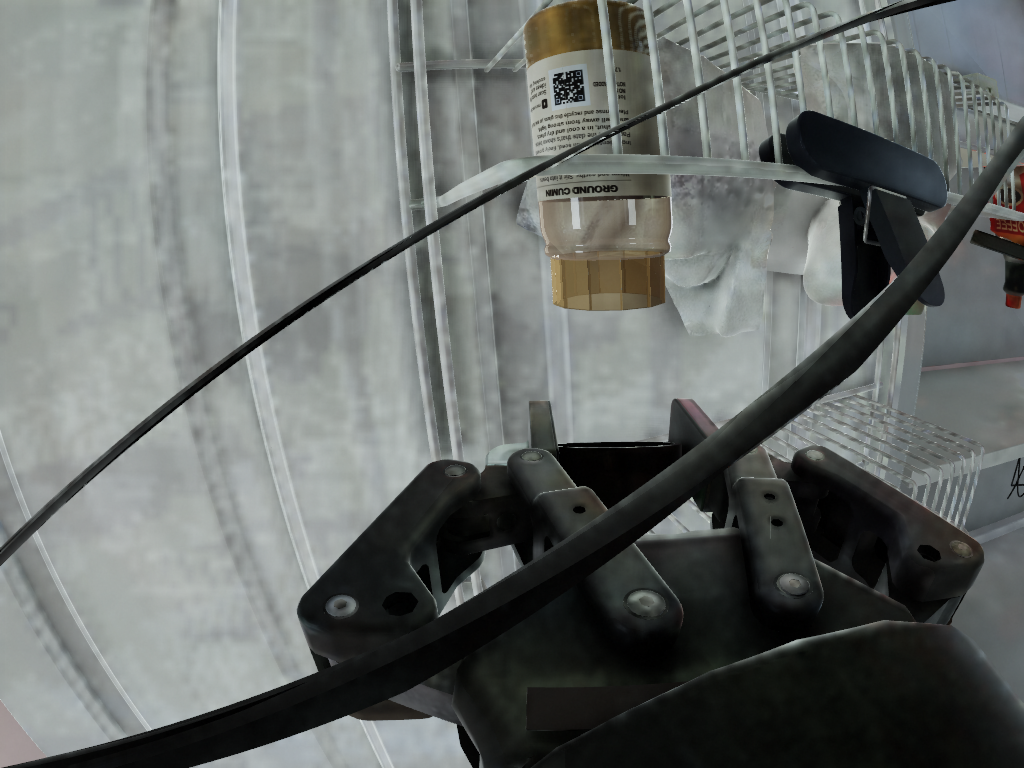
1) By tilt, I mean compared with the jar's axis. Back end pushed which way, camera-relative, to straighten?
Away from the camera.
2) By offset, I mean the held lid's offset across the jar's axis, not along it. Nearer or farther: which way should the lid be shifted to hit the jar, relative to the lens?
Farther
